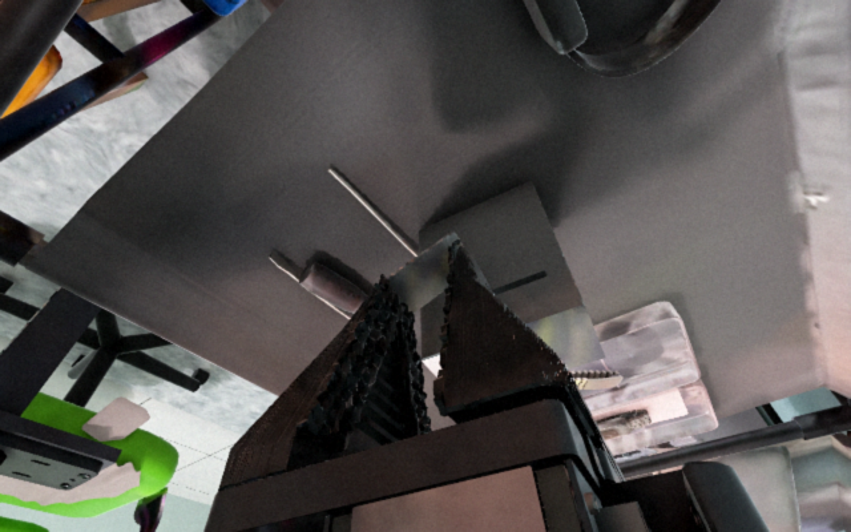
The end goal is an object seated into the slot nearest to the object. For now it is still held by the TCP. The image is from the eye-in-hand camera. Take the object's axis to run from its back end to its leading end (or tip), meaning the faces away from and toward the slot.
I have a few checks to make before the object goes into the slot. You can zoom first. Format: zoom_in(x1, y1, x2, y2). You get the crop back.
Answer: zoom_in(350, 180, 630, 460)
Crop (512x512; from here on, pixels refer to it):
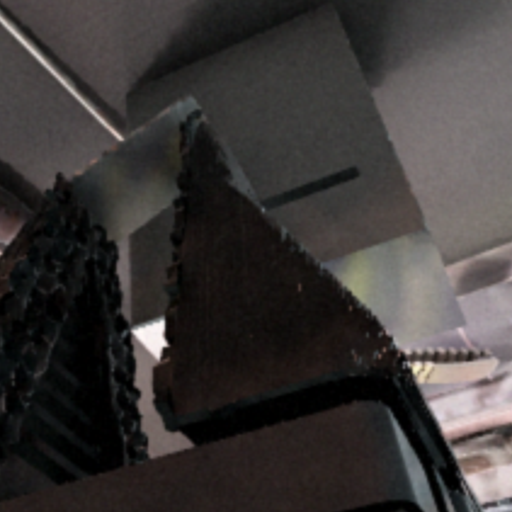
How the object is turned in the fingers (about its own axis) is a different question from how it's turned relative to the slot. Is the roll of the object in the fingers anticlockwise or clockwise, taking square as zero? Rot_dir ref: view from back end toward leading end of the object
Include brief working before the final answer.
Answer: Across its leading end, its midline runs from (111, 246) to (228, 161)
Square in the fingers, that would run from (106, 228) to (237, 177)
So it's rolled about 21° anticlockwise
Final answer: anticlockwise
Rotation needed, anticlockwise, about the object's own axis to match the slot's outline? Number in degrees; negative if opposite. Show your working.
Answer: Across its leading end, its midline runs from (111, 246) to (228, 161)
Matched to the slot, that would run from (106, 228) to (237, 178)
So it's rolled about 22° anticlockwise
Final answer: -22
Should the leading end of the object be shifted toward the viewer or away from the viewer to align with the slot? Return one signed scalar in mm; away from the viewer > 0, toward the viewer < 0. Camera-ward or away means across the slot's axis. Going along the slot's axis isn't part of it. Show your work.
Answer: Leading end at (169, 203), slot at (288, 196)
Gap along the axis ≈ 19.1 mm
Pushed straight in, it lands at (208, 256)
Its miss has a component of 8.3 px toward the viewer
Scale that way ≈ 3.33 px/mm
Offset = 8.3 / 3.33 = 2.5 mm
Final answer: +2.5
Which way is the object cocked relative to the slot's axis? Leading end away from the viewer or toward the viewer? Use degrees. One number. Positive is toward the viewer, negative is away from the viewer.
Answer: -1
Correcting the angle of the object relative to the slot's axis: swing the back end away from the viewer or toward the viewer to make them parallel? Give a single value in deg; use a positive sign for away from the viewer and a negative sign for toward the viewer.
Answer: +1
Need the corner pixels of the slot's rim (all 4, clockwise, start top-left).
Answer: (221, 215), (357, 164), (361, 176), (222, 226)
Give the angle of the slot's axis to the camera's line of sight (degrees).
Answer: 44 degrees
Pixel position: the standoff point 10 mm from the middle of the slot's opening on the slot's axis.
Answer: (272, 167)
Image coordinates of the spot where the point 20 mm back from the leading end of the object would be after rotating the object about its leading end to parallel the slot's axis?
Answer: (122, 138)
